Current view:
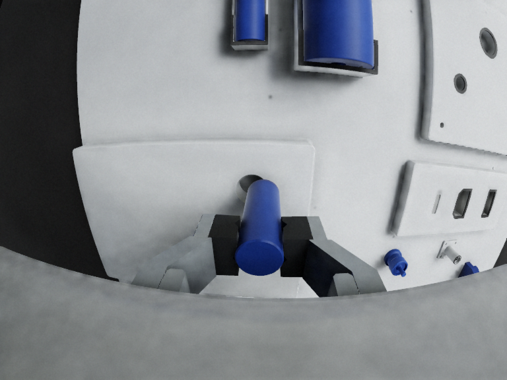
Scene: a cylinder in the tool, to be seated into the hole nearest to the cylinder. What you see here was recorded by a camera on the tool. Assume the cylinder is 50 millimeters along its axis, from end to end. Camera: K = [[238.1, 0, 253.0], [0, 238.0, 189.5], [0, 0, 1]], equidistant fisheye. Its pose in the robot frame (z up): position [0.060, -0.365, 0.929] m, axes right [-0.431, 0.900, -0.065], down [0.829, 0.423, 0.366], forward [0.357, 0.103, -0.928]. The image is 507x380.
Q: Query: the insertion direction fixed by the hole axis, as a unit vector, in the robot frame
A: [0.00, 0.00, -1.00]

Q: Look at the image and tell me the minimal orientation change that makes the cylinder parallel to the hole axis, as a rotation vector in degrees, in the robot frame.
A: [2, -3, 0]

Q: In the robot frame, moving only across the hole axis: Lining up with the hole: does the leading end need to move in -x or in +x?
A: +x

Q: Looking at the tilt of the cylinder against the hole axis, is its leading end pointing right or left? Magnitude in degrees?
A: 0 degrees

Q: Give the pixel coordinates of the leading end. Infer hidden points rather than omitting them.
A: (263, 193)

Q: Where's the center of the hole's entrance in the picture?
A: (251, 189)

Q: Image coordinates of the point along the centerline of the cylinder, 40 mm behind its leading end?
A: (260, 241)

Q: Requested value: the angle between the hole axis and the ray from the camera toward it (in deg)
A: 22 degrees

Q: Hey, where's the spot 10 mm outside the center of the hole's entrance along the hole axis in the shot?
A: (250, 197)

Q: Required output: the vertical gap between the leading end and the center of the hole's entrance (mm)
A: 4 mm

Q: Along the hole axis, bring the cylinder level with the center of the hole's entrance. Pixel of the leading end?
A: (263, 190)

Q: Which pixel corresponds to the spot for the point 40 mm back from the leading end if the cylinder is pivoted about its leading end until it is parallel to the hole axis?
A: (260, 236)
